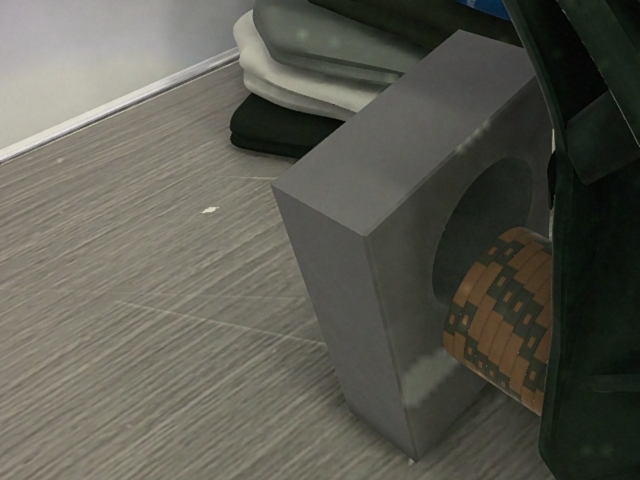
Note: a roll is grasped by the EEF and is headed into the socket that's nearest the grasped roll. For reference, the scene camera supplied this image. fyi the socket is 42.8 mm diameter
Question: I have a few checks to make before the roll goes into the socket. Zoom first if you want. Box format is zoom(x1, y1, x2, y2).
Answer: zoom(270, 80, 640, 450)
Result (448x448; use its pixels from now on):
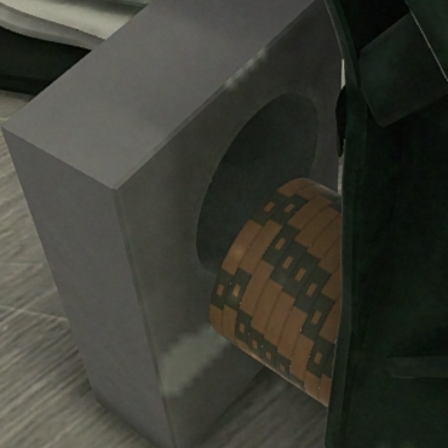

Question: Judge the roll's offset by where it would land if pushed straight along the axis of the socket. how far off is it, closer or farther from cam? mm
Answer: farther, 9.2 mm

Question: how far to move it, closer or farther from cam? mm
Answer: closer, 9.2 mm

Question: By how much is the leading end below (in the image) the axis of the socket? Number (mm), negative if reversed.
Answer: +12.9

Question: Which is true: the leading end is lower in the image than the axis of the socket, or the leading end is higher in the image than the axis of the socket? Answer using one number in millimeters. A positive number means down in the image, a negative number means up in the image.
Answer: +12.9

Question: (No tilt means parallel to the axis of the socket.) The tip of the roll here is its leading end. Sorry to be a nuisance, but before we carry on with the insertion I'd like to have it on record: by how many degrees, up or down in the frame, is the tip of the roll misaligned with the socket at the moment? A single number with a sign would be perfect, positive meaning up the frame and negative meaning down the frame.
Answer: +2°

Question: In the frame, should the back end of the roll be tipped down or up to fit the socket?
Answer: up

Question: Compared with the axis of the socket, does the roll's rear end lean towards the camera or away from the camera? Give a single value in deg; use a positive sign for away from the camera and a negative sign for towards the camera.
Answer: +1

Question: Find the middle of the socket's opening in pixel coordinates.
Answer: (260, 187)

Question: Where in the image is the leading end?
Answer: (265, 257)

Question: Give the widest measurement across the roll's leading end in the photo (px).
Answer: 179

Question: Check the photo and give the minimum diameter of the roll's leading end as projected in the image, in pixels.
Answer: 66

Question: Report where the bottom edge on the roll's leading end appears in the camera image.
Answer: (220, 334)

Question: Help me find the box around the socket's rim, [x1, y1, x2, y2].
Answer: [196, 92, 318, 276]

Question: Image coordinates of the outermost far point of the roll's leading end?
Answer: (293, 269)

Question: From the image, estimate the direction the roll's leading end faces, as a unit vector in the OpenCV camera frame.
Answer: [-0.69, -0.45, 0.57]

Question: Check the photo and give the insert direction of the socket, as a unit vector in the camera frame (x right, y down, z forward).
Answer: [-0.69, -0.41, 0.59]

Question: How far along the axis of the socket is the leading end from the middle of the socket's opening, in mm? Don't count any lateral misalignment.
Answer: 4.7 mm

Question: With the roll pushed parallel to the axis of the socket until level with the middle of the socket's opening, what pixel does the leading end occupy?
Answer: (247, 247)
